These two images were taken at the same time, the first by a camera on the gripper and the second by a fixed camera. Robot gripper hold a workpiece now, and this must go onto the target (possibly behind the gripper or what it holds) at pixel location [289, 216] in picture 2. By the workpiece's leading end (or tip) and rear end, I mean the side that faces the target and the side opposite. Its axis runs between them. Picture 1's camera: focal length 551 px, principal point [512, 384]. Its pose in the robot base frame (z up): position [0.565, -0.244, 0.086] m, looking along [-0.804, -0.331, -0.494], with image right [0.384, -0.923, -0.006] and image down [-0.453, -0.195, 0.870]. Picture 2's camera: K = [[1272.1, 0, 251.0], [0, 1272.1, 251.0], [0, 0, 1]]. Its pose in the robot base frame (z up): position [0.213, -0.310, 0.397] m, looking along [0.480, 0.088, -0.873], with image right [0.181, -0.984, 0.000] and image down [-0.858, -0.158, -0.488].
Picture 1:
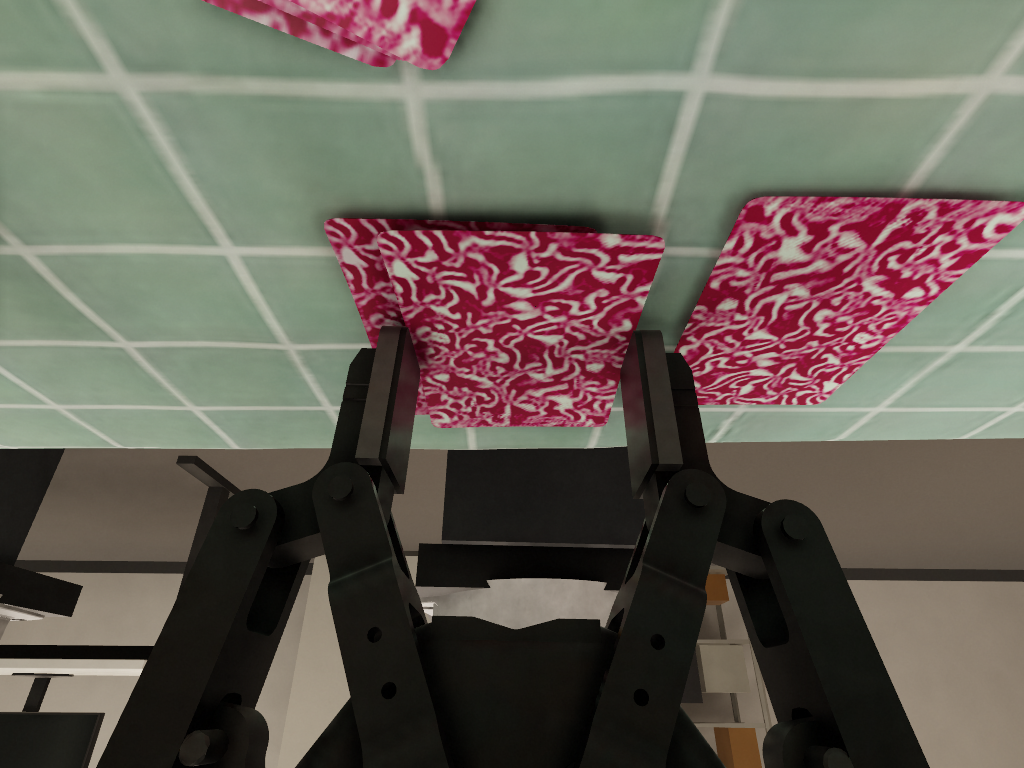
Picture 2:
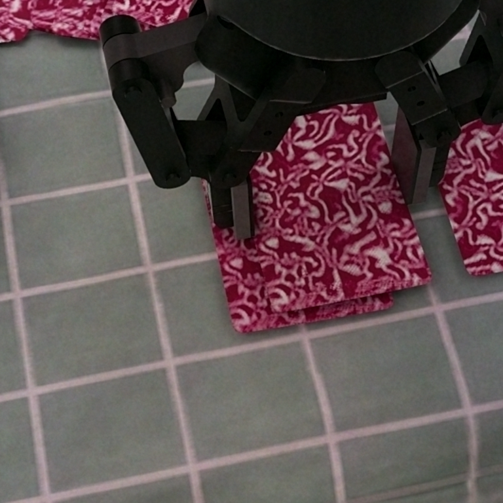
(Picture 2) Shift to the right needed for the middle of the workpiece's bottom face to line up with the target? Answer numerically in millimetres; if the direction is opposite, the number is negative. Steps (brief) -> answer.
Leading end at [323, 197], target at [289, 216]
Gap along the axis ≈ 4.4 mm
Pushed straight on, it lands at [322, 203]
Its miss has a component of 32.3 px to the right
Scale that way ≈ 2.76 px/mm
Offset = 32.3 / 2.76 = 11.7 mm
=> -11.7

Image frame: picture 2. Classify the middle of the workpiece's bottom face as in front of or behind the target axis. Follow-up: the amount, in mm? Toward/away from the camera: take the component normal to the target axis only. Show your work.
Picture 2: leading end at [323, 197], target at [289, 216]
Picture 1: leading end at [520, 346], target at [471, 338]
Let g be the gap along the axis, d the offset away from picture 2's camera, and s the offset to the right in picture 2
s ≈ 11.7 mm
In picture 2 it looks 7.6 mm out along the axis: 0.51 g + 0.86 d - 0.02 s = 7.6
In picture 1 it looks 1.4 mm out along the axis: 0.83 g - 0.55 d + 0.11 s = 1.4
Solving: g = 4.4 mm, d = 6.5 mm
=> Behind, 6.5 mm

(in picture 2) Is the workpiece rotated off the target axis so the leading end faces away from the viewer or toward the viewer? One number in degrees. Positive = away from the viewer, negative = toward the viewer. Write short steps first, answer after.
Leading end at [323, 197]
10 mm back along its center line: [324, 182]
If it were straight, that would be at [324, 182]
The difference has a component of 0.0 px away from the viewer
At about 2.39 px/mm, that's 0.0 / 2.39 = 0.0 mm
Its rear end leans asin(0.0 / 10) = 0° that way
=> 0

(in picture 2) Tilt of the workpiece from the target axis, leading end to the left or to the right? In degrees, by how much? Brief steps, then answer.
Leading end at [323, 197]
10 mm back along its center line: [324, 182]
If it were straight, that would be at [324, 182]
The difference has a component of 0.3 px to the left
At about 2.84 px/mm, that's 0.3 / 2.84 = 0.1 mm
Its rear end leans asin(0.1 / 10) = 1° that way, so its leading end points to the right
=> Right, 1°

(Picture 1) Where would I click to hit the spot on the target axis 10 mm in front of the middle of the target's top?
[470, 370]

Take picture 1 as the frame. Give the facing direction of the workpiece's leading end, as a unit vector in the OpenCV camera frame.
[0.02, -0.87, 0.50]

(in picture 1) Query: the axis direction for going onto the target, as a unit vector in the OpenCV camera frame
[0.01, -0.87, 0.49]

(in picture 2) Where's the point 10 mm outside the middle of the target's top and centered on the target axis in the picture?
[290, 202]

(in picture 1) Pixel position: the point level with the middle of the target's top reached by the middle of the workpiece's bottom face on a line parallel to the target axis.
[520, 332]
